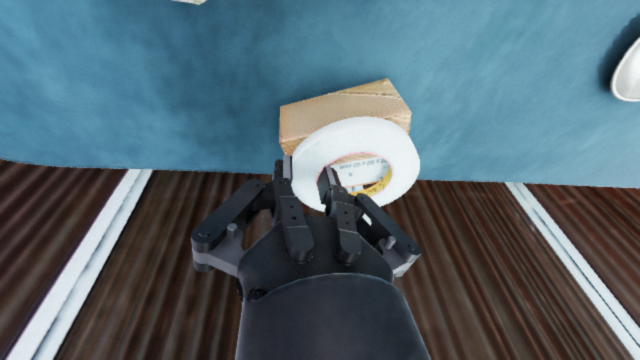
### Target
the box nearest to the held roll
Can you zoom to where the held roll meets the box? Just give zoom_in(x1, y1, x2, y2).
zoom_in(190, 0, 470, 280)
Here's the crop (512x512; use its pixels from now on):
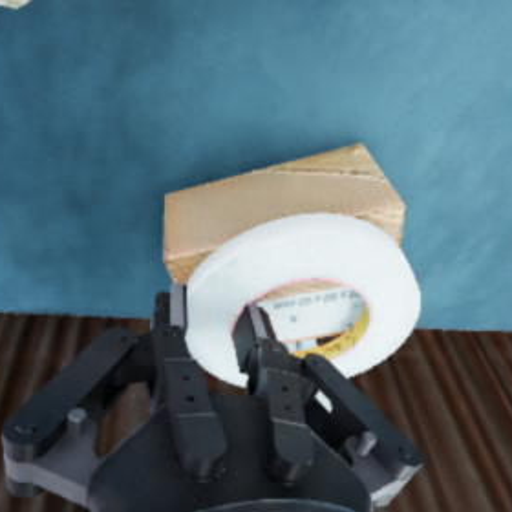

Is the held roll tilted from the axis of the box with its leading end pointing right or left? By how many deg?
Right, 2°

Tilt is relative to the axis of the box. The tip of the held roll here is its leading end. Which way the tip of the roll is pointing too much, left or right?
It points too much to the right.

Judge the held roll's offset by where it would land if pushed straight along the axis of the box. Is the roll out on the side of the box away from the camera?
Yes

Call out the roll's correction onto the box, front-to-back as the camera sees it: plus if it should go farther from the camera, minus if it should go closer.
-6.2 mm

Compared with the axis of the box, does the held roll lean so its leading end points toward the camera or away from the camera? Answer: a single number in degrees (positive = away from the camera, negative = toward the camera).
-2

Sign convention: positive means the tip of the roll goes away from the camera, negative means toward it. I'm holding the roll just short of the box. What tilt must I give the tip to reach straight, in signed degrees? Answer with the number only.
2
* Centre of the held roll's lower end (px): [295, 312]
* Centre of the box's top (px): [290, 296]
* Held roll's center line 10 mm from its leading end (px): [298, 327]
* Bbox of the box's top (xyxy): [159, 204, 407, 359]
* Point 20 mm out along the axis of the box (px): [295, 325]
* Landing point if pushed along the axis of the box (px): [294, 303]
